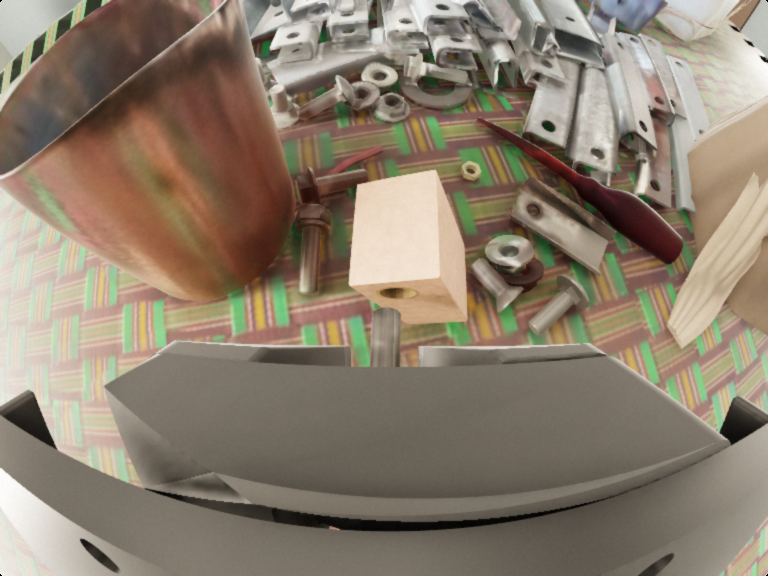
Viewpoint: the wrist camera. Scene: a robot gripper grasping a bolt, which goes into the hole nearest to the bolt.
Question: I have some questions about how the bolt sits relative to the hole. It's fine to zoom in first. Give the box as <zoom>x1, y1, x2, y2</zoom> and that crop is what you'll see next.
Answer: <zoom>330, 240, 460, 370</zoom>
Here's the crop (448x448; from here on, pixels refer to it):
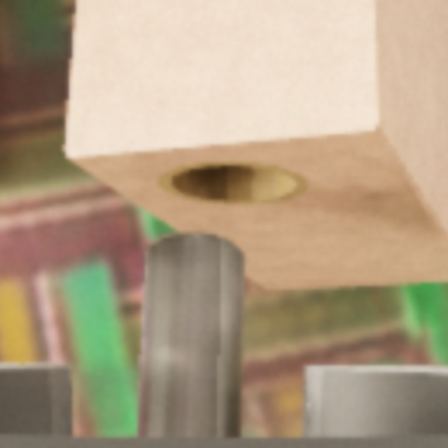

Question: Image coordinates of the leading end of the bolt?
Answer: [195, 243]

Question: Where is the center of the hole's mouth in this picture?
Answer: [233, 184]

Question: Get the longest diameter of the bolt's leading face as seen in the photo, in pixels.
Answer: 98 px

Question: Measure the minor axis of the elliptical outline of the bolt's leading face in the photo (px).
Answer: 30 px

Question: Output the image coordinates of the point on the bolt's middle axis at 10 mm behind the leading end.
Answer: [192, 337]

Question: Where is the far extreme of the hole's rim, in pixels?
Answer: [231, 201]

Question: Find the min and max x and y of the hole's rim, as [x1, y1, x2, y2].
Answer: [170, 165, 296, 201]

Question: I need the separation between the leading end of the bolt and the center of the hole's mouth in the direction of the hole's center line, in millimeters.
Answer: 6.6 mm

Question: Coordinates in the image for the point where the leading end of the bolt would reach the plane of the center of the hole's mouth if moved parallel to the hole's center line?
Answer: [197, 182]

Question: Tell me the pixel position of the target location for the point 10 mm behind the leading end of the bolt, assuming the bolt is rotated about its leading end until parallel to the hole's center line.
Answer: [191, 339]
